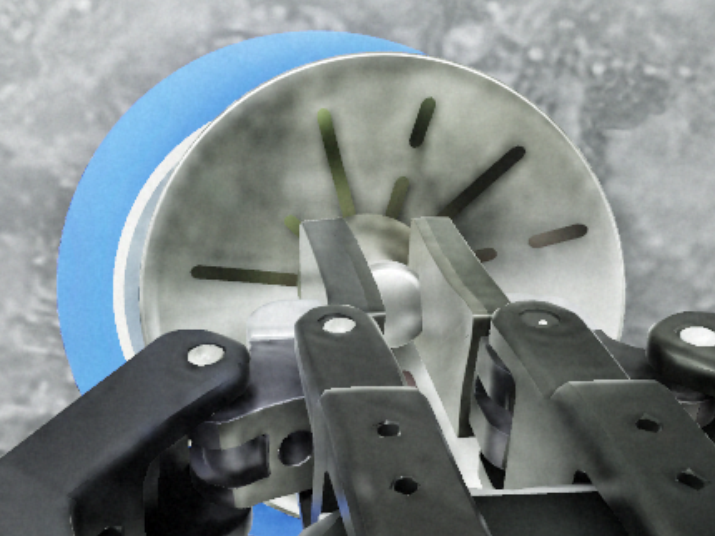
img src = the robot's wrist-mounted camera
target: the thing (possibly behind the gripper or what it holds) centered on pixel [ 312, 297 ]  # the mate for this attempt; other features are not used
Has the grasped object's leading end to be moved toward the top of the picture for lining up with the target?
No

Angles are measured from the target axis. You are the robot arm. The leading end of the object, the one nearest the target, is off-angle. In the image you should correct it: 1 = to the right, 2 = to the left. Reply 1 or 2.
1

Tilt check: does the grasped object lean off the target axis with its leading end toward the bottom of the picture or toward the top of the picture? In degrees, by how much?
4 deg down

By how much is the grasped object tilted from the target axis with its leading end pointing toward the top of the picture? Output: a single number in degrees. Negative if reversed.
-4
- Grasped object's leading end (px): (364, 282)
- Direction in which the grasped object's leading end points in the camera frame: [0.02, -0.06, 1.00]

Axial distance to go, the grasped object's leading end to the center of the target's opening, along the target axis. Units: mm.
Can't tell exactly when looking along the axis: probably 0 to 7 mm. A look from the side would help.
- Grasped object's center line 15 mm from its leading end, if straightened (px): (370, 299)
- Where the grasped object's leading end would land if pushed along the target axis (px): (363, 278)
